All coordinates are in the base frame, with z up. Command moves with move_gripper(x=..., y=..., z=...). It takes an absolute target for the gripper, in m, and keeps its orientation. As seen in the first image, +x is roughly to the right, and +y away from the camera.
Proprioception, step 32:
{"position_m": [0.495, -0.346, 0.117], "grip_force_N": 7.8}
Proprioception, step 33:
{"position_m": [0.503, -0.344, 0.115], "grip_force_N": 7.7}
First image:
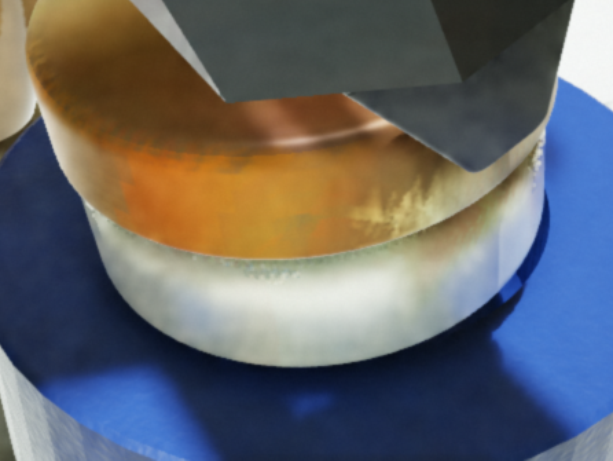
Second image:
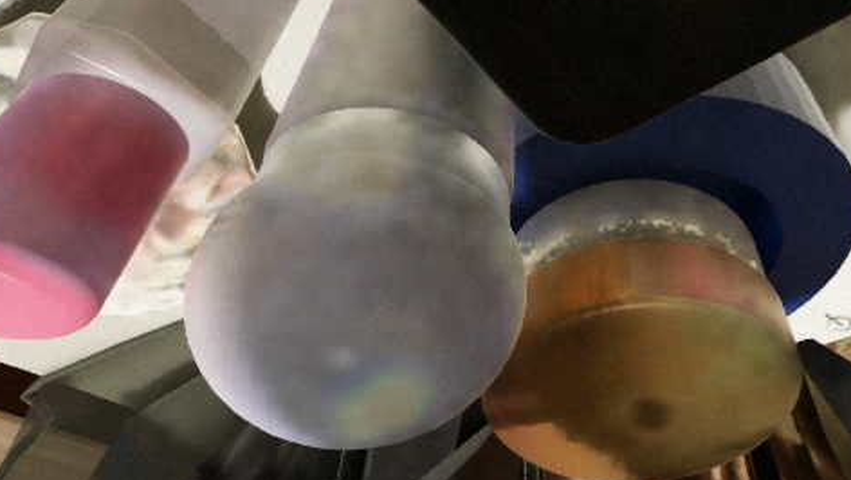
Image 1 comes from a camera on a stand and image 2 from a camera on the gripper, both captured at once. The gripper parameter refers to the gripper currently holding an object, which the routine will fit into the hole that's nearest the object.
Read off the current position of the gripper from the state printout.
[0.503, -0.344, 0.115]
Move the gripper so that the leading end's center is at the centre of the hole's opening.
move_gripper(x=0.506, y=-0.335, z=0.108)
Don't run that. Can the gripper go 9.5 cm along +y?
move_gripper(x=0.503, y=-0.249, z=0.115)
